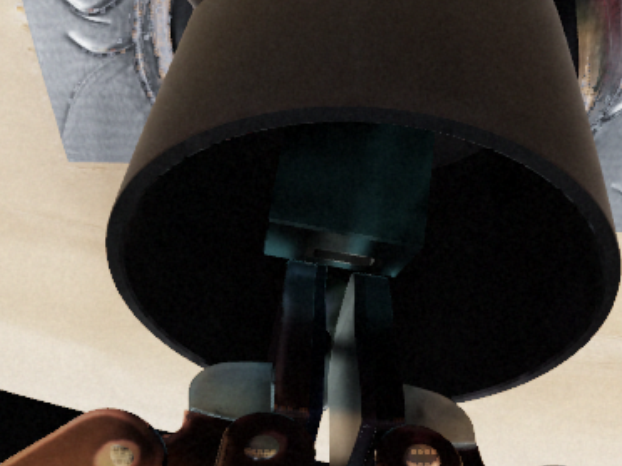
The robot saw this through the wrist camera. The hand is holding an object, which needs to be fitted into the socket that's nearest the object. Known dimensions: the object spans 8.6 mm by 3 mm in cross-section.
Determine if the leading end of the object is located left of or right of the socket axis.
left

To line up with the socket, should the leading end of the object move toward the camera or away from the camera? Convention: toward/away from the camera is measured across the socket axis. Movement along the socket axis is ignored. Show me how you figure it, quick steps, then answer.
Leading end at (329, 274), socket at (343, 257)
Gap along the axis ≈ 1.4 mm
Pushed straight in, it lands at (330, 267)
Its miss has a component of 11.8 px away from the camera
Scale that way ≈ 1.36 px/mm
Offset = 11.8 / 1.36 = 8.7 mm
Answer: toward
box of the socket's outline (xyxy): [311, 248, 375, 266]
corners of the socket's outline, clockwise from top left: (315, 248), (375, 259), (369, 266), (311, 256)
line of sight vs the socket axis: 74 deg
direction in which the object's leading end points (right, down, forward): [0.13, -0.94, 0.32]
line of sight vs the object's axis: 75 deg
